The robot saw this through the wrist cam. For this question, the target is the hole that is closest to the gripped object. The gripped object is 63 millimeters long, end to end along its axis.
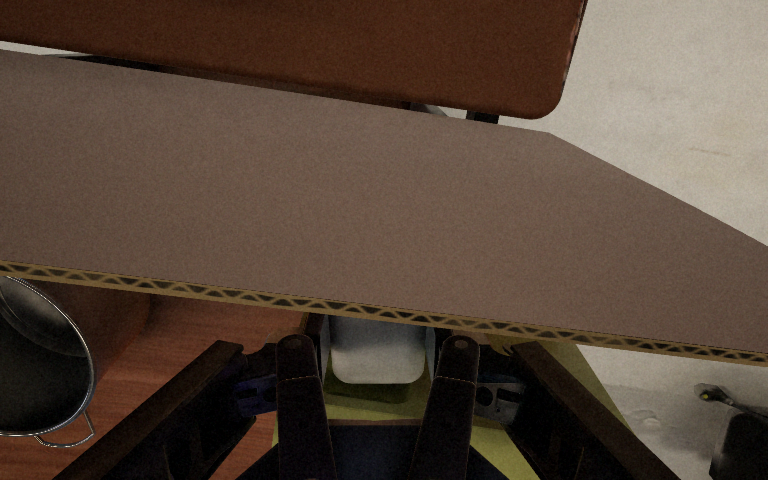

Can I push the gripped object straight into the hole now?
No. Tilt the gripped object's tail end 9° right and 14° away from the camera, pivoting on its leading end. Shift the gripped object 4.3 mm left and 2.4 mm toward the camera. Then push it straight in.
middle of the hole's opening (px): (364, 377)
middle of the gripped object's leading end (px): (378, 362)
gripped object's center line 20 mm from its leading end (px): (378, 329)
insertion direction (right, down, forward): [-0.19, 0.91, 0.37]
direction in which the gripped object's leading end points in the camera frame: [0.00, 0.81, 0.58]
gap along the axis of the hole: 7.8 mm
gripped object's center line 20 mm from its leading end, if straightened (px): (387, 323)
